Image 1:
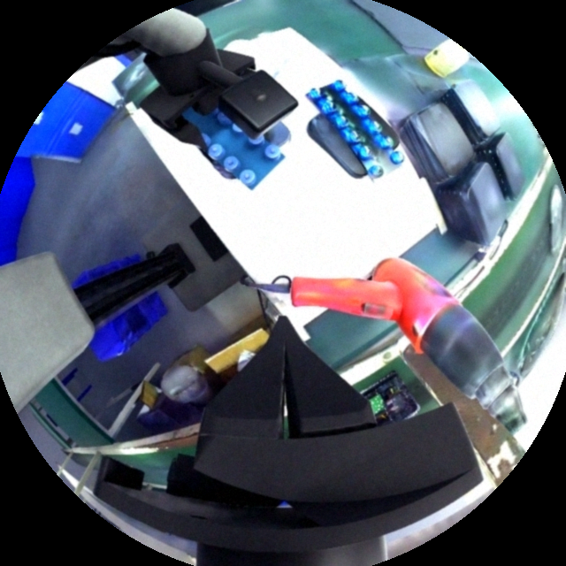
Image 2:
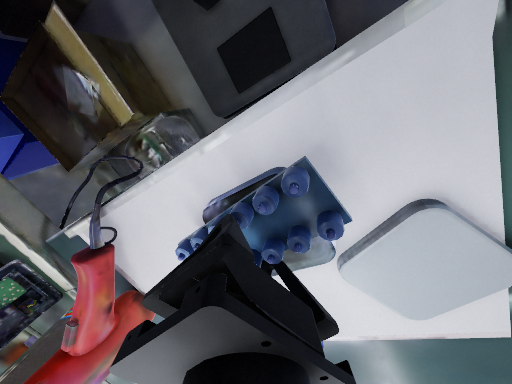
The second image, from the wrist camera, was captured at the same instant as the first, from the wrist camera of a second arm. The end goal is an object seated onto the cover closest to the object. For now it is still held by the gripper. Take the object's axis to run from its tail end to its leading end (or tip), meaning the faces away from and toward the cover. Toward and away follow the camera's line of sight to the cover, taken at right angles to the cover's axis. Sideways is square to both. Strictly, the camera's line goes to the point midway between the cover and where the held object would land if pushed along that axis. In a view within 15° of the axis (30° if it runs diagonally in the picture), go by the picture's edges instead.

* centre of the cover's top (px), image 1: (237, 131)
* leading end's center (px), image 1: (223, 137)
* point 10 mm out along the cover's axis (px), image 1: (236, 129)
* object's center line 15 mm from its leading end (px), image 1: (220, 133)
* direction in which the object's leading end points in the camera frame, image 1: [-0.03, -0.32, 0.95]
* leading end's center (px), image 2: (250, 231)
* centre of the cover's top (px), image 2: (265, 235)
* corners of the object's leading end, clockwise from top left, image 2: (180, 241), (305, 155), (351, 216), (217, 276)
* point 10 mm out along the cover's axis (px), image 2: (264, 242)
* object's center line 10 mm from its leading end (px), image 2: (247, 237)
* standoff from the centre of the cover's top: 16 mm
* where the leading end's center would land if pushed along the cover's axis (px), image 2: (254, 221)
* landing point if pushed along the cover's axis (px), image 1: (226, 141)
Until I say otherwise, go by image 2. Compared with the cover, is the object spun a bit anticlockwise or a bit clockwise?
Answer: anticlockwise
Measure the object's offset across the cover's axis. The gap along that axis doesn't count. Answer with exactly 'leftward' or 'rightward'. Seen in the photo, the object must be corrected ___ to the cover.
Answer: rightward
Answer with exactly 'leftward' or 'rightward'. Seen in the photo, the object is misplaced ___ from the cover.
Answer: leftward
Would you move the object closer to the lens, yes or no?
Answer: No
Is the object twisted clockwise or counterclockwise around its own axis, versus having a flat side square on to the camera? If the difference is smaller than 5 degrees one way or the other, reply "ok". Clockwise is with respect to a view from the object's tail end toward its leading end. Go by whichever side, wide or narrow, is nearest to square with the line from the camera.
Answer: clockwise
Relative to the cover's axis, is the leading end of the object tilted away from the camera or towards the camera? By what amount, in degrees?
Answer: 0.9 degrees towards
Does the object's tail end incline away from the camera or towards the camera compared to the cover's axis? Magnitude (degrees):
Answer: 0.9 degrees away
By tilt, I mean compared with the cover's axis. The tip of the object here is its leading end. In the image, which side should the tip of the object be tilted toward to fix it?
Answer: Left
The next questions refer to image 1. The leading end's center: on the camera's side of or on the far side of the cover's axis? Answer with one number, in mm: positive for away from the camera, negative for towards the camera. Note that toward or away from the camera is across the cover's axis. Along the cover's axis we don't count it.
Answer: -5
